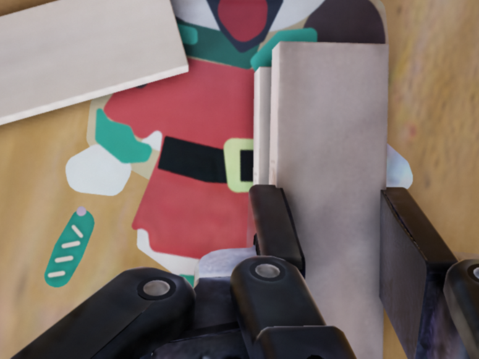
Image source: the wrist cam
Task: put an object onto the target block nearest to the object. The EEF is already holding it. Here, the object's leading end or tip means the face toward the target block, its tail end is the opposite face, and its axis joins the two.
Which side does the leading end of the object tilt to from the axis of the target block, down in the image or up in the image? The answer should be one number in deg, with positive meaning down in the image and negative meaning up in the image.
-1
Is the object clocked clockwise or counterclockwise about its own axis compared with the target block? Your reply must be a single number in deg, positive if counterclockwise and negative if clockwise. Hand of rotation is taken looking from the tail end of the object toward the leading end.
-1
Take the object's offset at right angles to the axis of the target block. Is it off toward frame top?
Yes
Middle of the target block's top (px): [307, 223]
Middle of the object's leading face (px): [319, 211]
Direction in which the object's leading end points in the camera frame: [0.00, 0.02, 1.00]
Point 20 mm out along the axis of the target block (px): [322, 232]
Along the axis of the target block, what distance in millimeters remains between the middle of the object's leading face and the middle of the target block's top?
Can't tell exactly from nearly end-on: roughly 0 to 12 mm. A look from the side would settle it.
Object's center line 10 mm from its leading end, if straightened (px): [326, 214]
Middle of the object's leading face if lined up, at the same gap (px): [310, 224]
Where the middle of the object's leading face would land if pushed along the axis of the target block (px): [316, 210]
